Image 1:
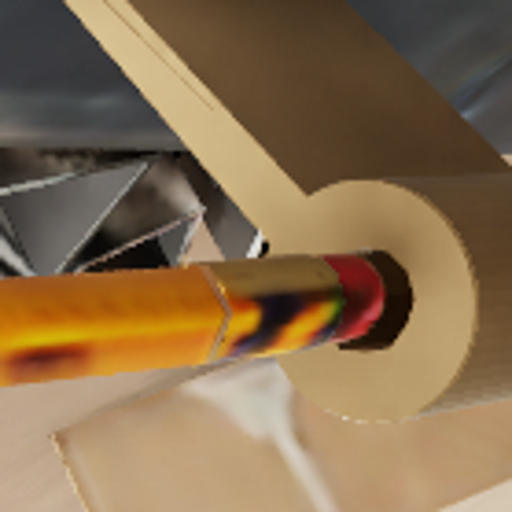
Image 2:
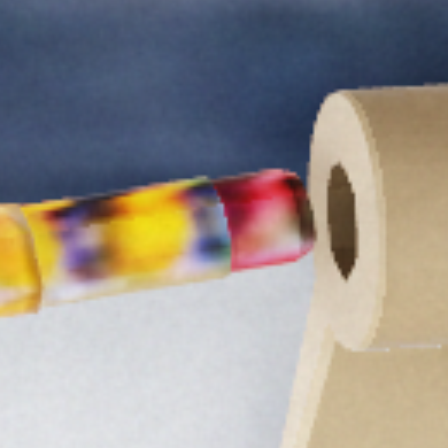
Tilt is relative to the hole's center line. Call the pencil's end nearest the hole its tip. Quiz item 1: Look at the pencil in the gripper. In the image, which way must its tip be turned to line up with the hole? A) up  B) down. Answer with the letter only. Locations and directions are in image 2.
B
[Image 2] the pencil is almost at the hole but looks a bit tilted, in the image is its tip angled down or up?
its tip is angled up.
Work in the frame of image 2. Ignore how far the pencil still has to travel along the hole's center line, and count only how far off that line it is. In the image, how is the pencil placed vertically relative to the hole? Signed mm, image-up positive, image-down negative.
+0.8 mm
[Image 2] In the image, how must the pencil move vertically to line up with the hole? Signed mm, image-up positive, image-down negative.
-0.8 mm
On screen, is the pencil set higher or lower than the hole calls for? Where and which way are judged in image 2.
higher
